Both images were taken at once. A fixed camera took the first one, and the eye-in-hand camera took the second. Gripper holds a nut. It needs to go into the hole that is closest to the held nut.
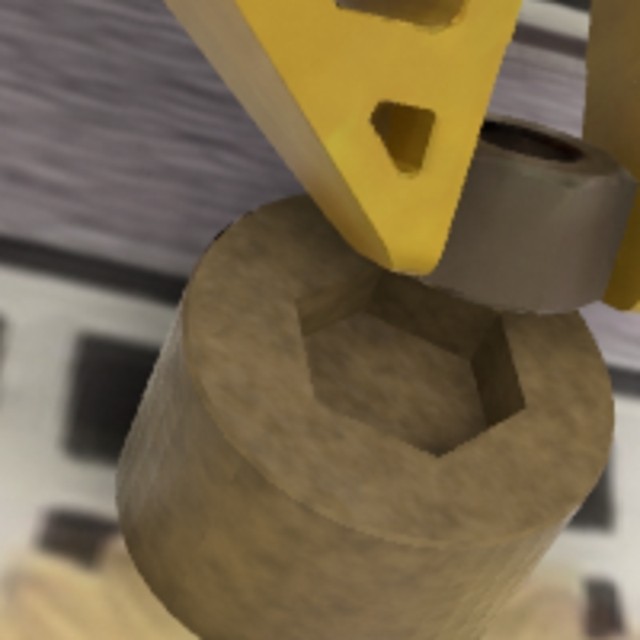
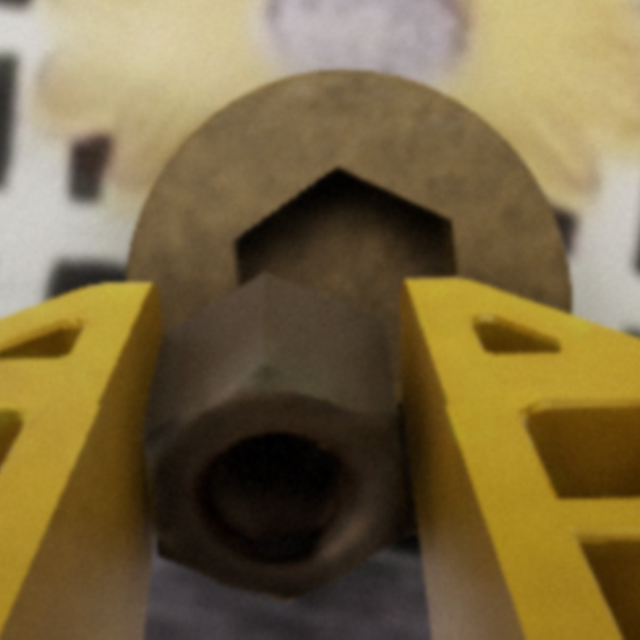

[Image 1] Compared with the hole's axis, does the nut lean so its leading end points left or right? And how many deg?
Right, 14°

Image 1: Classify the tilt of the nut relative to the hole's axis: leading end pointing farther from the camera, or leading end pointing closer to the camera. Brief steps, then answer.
If it were straight, the nut would be seen about 47° from end-on
It's seen about 73° from end-on
Its back end leans 73 - 47 = 26° farther from the camera, so its leading end points closer to the camera
Answer: Closer

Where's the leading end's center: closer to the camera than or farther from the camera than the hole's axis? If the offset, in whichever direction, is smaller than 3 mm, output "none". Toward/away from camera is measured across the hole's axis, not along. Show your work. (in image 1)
Leading end at (490, 276), hole at (412, 354)
Gap along the axis ≈ 5.1 mm
Pushed straight in, it lands at (469, 311)
Its miss has a component of 65.1 px farther from the camera
Scale that way ≈ 7.84 px/mm
Offset = 65.1 / 7.84 = 8.3 mm
Answer: Farther
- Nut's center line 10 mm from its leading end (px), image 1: (517, 171)
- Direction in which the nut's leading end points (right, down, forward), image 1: [-0.29, 0.91, 0.31]
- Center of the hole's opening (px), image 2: (348, 296)
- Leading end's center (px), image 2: (275, 378)
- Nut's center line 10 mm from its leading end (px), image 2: (275, 467)
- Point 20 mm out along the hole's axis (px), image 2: (363, 324)
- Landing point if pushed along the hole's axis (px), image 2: (276, 368)
